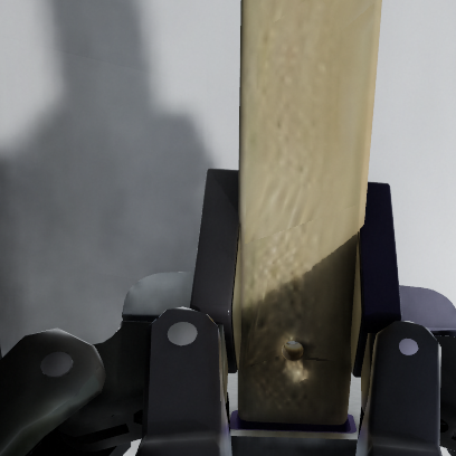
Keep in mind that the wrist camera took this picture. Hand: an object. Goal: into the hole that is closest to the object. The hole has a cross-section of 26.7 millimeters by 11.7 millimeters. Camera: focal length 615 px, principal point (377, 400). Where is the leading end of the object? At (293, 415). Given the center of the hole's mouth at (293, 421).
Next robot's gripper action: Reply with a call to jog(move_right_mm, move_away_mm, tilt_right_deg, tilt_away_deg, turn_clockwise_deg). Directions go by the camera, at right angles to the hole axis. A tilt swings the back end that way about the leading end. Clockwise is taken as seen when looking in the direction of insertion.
jog(0.1, -0.4, 0, 8, 0)
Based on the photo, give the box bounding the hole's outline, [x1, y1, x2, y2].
[233, 410, 351, 432]
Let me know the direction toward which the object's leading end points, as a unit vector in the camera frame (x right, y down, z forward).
[-0.11, 0.89, 0.45]
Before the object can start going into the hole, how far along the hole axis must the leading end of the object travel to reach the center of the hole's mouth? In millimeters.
1.2 mm
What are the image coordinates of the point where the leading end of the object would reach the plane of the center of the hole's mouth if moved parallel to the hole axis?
(293, 420)
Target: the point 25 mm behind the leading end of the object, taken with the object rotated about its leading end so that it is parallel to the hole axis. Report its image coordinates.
(298, 311)
